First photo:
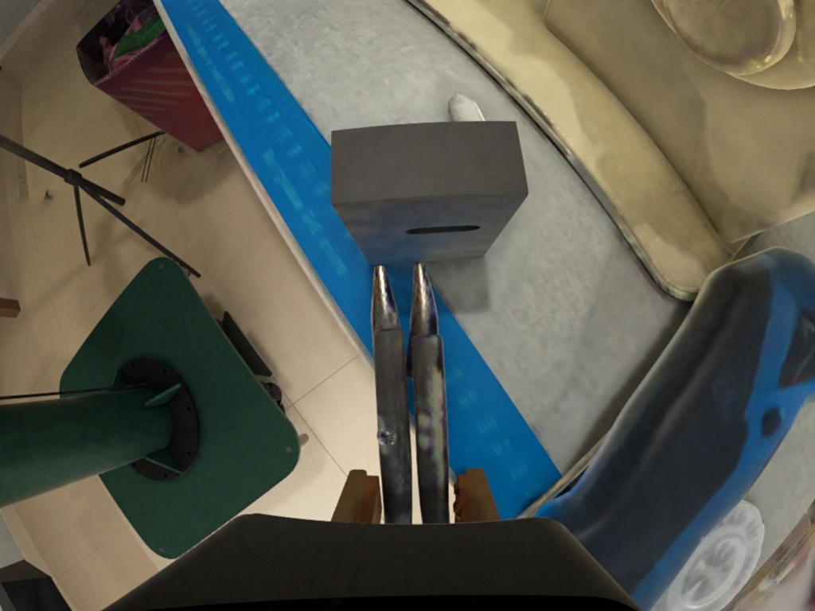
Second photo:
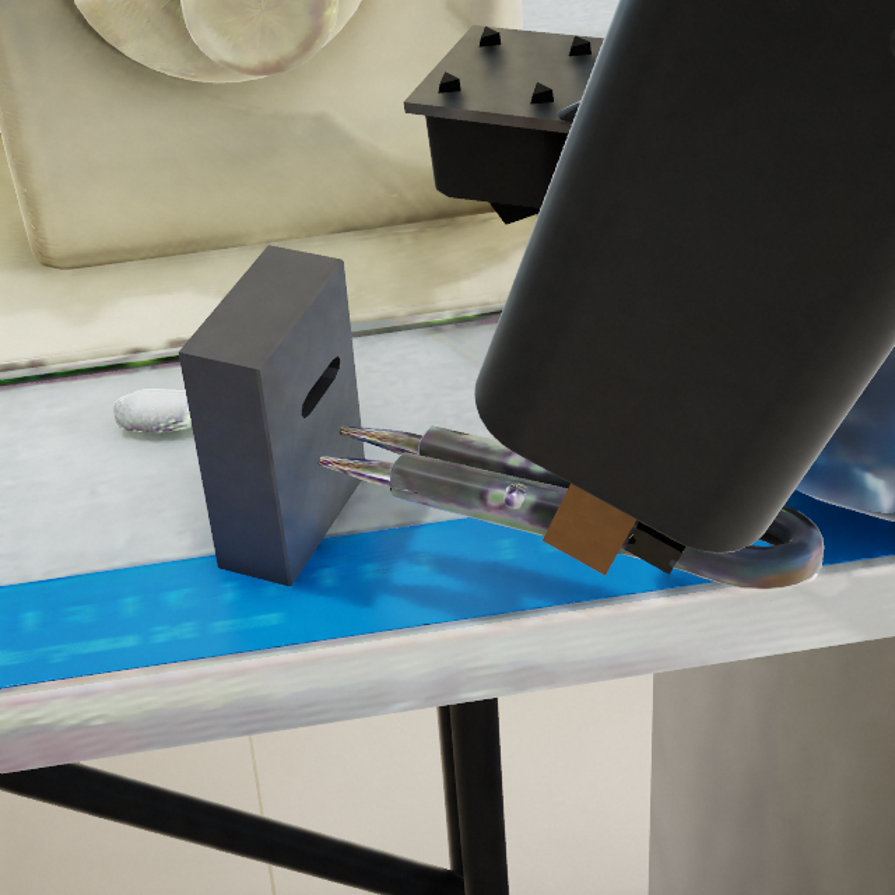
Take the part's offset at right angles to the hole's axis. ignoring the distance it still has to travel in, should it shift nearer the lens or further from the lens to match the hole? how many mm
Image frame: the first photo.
nearer the lens, 4.3 mm
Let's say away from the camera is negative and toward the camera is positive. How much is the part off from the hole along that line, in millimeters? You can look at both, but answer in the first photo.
-4.3 mm
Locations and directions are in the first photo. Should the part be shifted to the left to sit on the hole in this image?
No
